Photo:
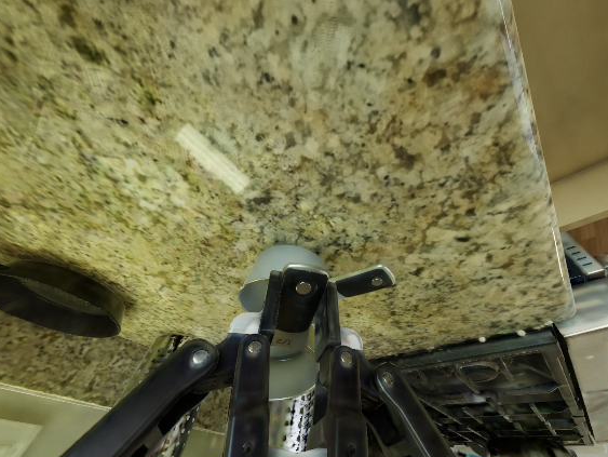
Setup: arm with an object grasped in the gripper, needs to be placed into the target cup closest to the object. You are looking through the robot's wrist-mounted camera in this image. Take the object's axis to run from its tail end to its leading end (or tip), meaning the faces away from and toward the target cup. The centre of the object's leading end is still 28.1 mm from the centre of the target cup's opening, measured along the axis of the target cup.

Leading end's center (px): (277,335)
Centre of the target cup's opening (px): (283,306)
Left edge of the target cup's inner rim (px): (238,297)
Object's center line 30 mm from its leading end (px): (273,370)
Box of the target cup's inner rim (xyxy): [239, 279, 327, 327]
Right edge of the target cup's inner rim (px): (326,314)
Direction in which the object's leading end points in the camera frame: [-0.08, -0.51, 0.86]
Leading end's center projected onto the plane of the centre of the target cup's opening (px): (283,306)
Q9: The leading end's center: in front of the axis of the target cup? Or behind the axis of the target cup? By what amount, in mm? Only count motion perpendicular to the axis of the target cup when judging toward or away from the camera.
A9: Behind, 0.8 mm
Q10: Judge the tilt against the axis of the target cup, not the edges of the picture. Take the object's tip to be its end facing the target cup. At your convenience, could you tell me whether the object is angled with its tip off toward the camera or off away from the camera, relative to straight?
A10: Away
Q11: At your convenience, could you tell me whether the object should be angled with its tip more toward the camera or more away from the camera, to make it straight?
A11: Toward
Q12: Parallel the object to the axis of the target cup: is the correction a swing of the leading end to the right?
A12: Yes
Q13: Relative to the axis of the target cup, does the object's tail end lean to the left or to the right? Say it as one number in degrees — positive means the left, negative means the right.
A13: -6
